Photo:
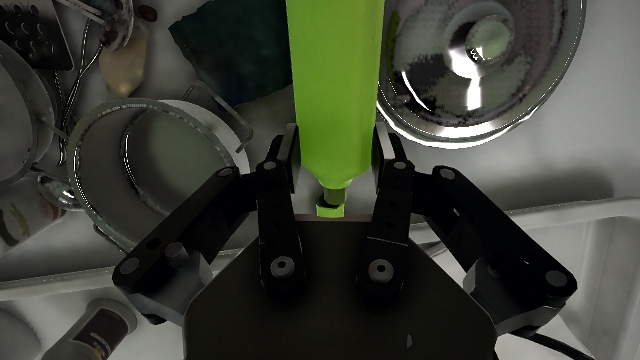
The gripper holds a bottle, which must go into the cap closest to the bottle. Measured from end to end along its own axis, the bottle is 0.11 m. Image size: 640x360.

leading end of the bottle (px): [335, 198]
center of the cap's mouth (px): [330, 200]
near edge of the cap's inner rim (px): [330, 208]
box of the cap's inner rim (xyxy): [317, 192, 342, 208]
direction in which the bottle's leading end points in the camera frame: [0.04, 0.82, 0.57]
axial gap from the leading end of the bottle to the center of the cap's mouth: 4 mm
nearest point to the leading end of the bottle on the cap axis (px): [330, 194]
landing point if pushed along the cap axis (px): [335, 203]
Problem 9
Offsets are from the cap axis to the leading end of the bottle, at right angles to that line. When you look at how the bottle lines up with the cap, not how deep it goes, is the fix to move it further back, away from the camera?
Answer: Yes
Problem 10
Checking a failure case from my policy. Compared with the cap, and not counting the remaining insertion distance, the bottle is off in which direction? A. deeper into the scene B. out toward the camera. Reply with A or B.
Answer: B
